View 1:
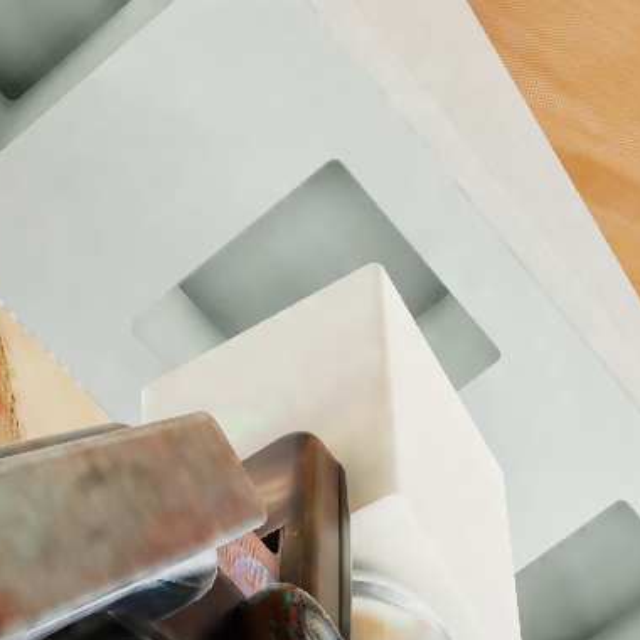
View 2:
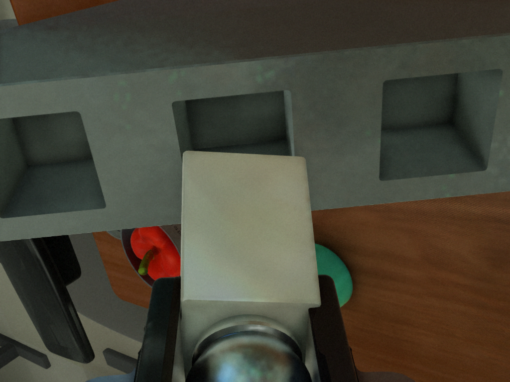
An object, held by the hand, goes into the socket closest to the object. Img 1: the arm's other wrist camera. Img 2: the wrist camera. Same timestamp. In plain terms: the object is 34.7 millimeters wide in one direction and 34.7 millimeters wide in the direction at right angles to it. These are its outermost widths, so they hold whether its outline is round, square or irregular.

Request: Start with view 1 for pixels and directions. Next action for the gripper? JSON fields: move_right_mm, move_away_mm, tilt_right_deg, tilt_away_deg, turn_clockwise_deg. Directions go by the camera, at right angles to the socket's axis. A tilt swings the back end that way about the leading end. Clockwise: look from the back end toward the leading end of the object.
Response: {"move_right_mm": -0.1, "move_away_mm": 0.3, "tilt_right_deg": 0, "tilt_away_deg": -1, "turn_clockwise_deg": -10}
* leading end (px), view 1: (324, 431)
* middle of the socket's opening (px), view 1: (316, 341)
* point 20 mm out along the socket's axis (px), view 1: (321, 394)
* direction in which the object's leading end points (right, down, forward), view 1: [-0.03, -0.44, 0.90]
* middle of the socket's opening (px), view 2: (237, 147)
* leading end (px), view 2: (240, 203)
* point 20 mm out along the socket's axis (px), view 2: (238, 178)
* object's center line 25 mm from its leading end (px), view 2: (242, 257)
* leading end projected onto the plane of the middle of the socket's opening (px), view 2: (237, 148)
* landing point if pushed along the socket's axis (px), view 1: (316, 339)
